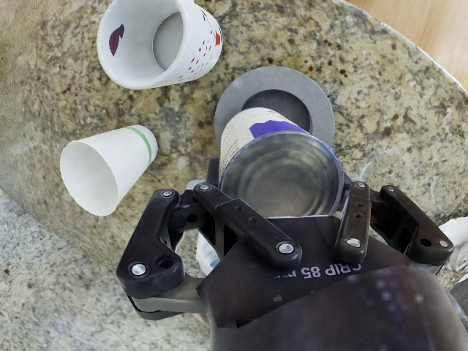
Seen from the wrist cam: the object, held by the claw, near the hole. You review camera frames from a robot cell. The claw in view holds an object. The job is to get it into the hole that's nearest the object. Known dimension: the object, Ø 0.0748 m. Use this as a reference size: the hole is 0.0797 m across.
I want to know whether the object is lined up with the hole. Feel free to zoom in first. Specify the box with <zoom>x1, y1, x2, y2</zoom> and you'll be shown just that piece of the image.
<zoom>130, 60, 340, 270</zoom>
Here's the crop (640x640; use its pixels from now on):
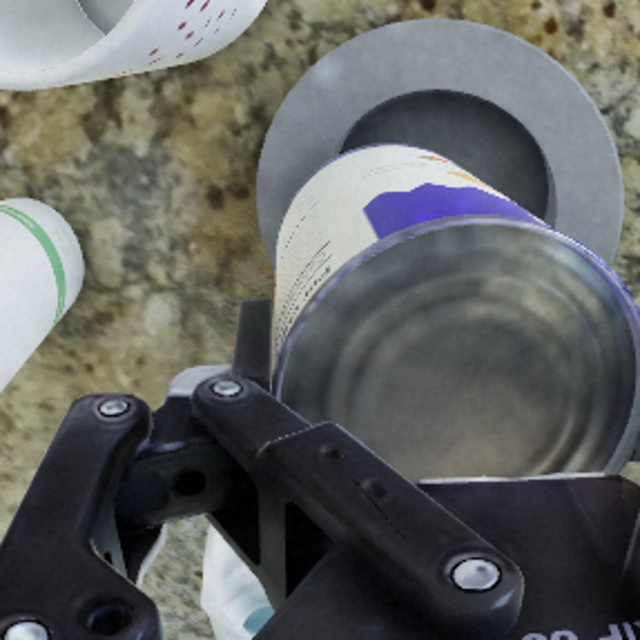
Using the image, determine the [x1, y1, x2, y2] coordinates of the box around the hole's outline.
[321, 89, 556, 317]
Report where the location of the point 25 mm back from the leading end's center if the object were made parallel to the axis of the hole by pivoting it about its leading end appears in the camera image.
(381, 282)
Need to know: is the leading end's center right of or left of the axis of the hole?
left
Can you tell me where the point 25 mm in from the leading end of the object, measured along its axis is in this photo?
(401, 278)
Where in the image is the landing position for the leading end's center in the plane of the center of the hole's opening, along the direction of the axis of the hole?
(392, 245)
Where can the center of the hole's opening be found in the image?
(438, 208)
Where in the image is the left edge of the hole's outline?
(323, 181)
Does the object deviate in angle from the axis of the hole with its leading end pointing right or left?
left
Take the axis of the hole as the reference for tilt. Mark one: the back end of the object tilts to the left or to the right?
right
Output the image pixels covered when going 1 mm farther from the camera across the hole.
2.9
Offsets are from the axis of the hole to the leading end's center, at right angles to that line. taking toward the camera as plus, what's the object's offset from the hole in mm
-16.8 mm
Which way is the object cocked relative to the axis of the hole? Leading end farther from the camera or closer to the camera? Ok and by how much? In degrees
5 degrees farther
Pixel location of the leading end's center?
(389, 256)
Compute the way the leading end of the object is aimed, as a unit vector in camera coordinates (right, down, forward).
[-0.04, -0.39, 0.92]
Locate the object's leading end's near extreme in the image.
(411, 144)
